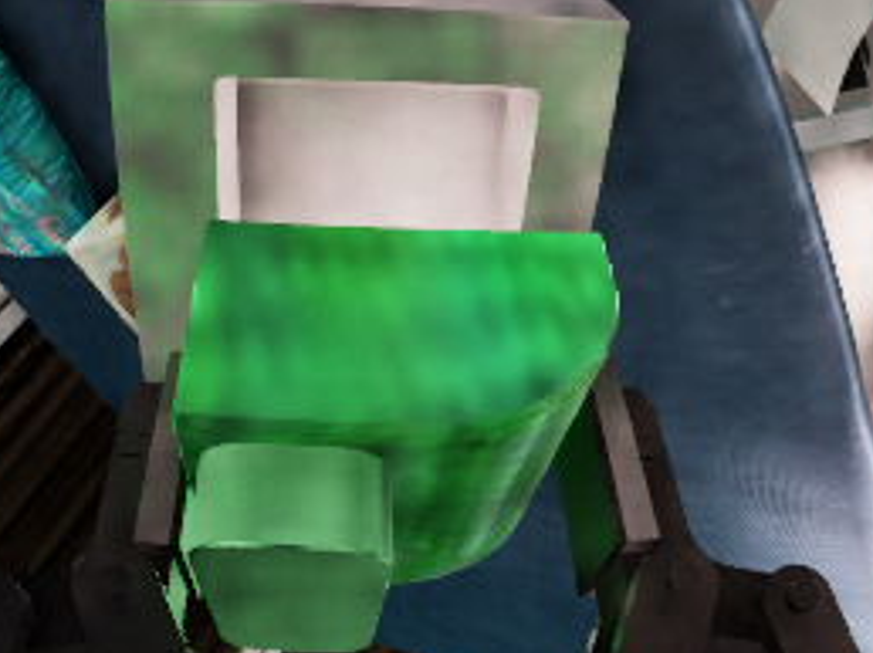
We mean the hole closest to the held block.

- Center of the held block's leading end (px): [390, 350]
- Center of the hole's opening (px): [370, 236]
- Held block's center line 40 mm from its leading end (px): [396, 557]
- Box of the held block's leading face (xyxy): [204, 211, 605, 437]
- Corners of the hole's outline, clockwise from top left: [213, 74], [542, 88], [498, 362], [227, 355]
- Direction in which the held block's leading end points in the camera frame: [-0.02, -0.63, 0.77]
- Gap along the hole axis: 33.0 mm
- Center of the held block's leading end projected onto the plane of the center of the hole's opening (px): [385, 251]
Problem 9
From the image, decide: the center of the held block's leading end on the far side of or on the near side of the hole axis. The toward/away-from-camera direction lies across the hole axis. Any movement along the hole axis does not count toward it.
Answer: Far side
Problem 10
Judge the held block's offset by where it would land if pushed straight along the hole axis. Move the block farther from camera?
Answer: No
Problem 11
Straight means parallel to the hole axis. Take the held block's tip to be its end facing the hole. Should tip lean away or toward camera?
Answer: away
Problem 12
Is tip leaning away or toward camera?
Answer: toward
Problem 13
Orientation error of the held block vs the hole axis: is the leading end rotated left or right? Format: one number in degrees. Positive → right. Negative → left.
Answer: 1
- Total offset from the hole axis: 5.0 mm
